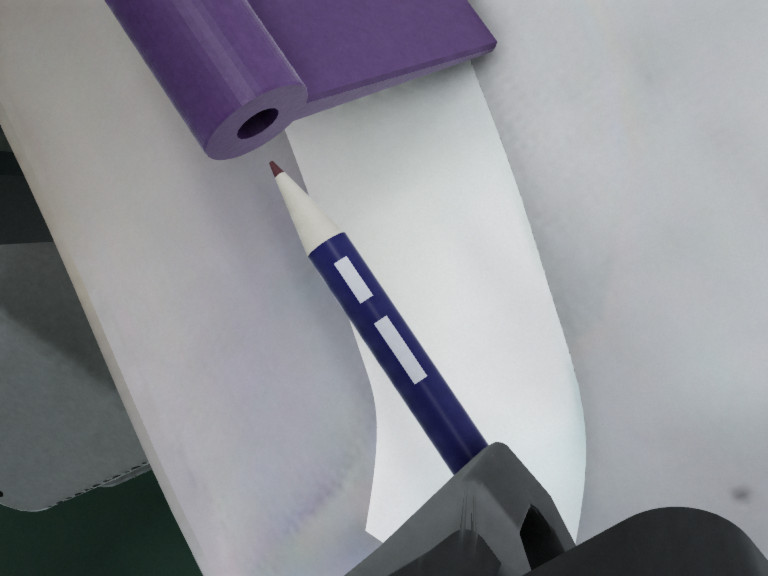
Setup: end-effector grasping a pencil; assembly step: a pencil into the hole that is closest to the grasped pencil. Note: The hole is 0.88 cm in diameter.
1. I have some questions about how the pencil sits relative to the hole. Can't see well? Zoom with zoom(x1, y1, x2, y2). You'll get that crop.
zoom(170, 60, 430, 320)
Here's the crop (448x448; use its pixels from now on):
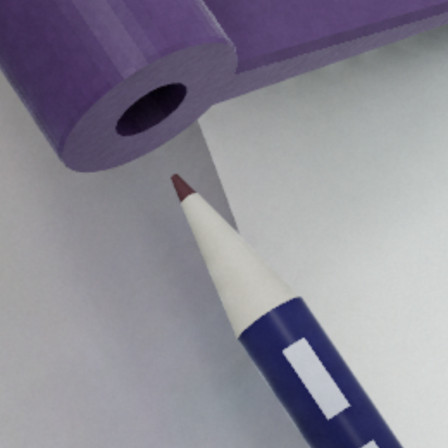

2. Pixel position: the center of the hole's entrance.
(151, 109)

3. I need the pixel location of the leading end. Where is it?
(173, 174)

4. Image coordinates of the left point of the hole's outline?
(116, 133)

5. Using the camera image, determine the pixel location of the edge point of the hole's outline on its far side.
(159, 122)

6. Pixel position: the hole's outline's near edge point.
(142, 96)

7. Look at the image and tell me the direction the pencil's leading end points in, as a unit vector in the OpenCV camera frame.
[-0.56, -0.82, 0.10]

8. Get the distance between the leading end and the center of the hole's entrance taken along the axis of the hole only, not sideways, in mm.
8.9 mm

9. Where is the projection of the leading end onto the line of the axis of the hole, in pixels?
(197, 177)

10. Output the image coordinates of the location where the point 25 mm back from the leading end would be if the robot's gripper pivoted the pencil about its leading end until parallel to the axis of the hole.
(309, 378)

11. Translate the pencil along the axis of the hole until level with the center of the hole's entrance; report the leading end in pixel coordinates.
(126, 104)

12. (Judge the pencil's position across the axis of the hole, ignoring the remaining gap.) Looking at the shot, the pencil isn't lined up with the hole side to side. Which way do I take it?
Right

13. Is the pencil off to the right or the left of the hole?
It's off to the left.

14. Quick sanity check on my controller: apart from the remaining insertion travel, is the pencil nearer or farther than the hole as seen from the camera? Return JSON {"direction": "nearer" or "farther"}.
{"direction": "nearer"}

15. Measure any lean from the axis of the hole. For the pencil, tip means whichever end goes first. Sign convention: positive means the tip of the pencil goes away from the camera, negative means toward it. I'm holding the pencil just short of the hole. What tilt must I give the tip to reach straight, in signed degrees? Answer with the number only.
2.2

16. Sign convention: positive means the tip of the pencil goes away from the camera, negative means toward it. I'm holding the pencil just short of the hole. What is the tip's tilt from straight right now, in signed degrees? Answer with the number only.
-2.2

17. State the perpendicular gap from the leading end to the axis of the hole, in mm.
5.4 mm
